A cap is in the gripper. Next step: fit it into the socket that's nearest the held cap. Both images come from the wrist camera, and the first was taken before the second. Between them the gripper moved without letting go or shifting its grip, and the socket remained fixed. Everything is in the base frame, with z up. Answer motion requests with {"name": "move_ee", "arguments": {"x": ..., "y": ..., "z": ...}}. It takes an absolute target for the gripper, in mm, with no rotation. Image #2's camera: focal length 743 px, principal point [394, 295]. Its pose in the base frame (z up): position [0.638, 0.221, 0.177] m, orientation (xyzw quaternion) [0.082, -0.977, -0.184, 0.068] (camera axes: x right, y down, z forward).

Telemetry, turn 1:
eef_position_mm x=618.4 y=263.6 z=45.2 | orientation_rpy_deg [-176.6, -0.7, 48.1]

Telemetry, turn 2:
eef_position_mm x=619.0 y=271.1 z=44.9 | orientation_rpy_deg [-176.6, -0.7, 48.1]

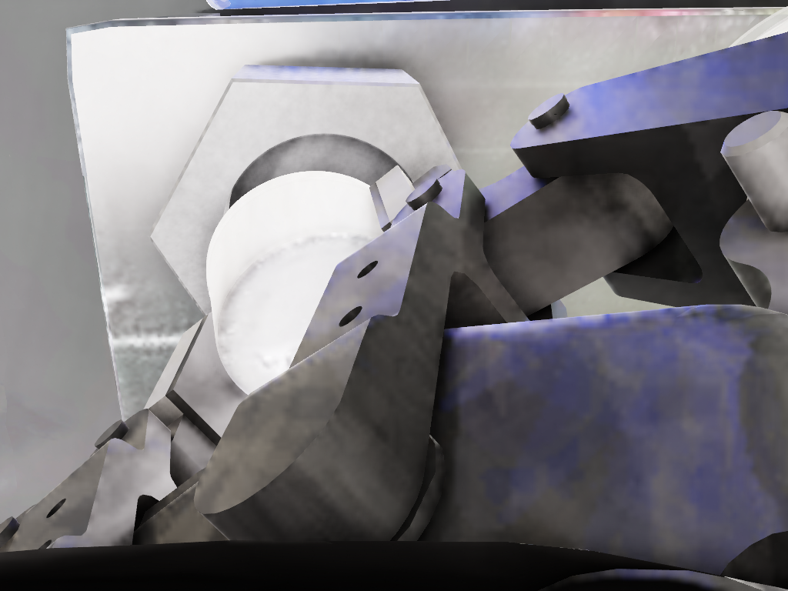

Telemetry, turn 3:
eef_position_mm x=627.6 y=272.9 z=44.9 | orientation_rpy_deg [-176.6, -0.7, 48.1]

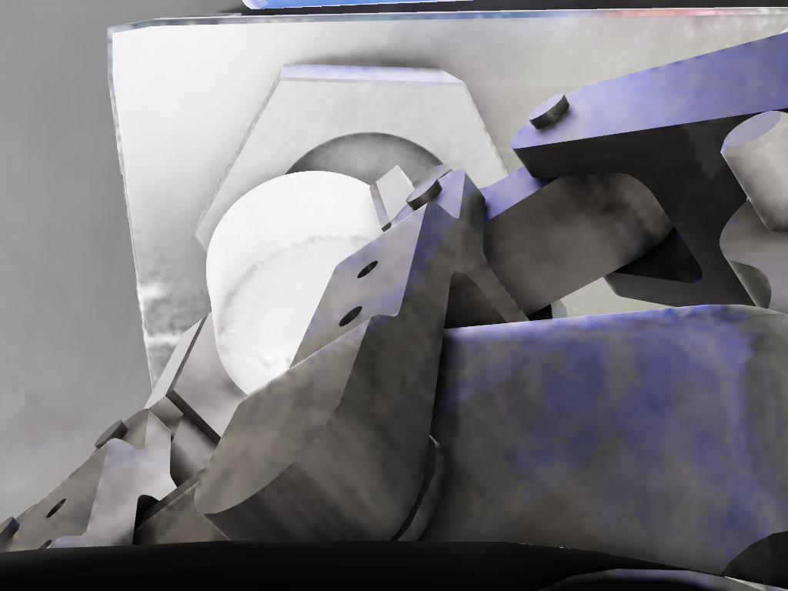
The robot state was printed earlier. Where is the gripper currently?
x=627.6 y=272.9 z=44.9
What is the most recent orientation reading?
[-176.6, -0.7, 48.1]
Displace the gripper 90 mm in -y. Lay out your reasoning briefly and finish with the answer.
Now at x=627.6 y=272.9 z=44.9
Move by x=0.0 y=-90.0 z=0.0
x: 627.6 + 0.0 = 627.6
y: 272.9 - 90.0 = 182.9
z: 44.9 + 0.0 = 44.9
Answer: {"name": "move_ee", "arguments": {"x": 627.6, "y": 182.9, "z": 44.9}}
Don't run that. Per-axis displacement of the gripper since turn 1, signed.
x=9.2 y=9.3 z=-0.3
